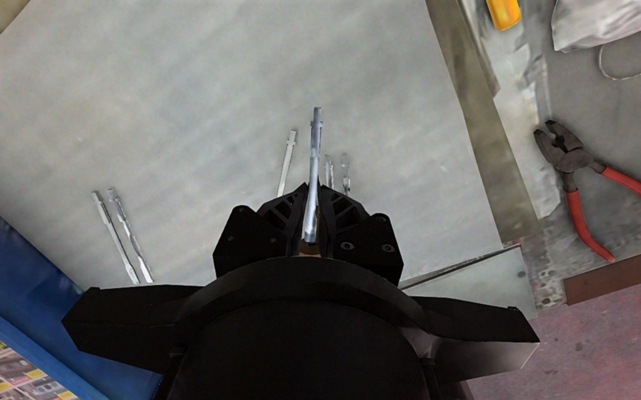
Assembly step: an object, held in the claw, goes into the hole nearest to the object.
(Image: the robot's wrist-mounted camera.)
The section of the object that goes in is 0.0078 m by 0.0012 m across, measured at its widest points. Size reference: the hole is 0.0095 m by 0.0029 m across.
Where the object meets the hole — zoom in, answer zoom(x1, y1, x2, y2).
zoom(250, 170, 350, 270)
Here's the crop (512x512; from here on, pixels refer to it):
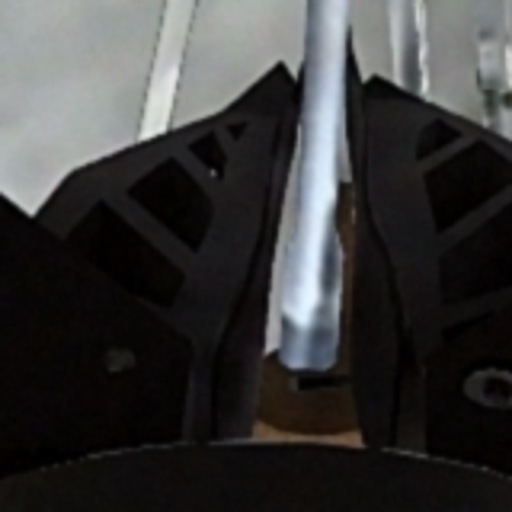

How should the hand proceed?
Tilt the object's tail end 8.5 deg left and 6.1 deg away from the camera, pivoting on its leading end. Shift the object 2.8 mm right. Then push it straight in.
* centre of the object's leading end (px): (307, 367)
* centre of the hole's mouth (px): (329, 381)
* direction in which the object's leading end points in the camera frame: [-0.06, 0.85, 0.53]
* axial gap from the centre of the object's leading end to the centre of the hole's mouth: 2.7 mm
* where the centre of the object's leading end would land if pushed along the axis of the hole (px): (309, 384)
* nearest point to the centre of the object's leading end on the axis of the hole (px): (327, 365)
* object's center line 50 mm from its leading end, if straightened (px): (262, 29)
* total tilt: 10.4 deg
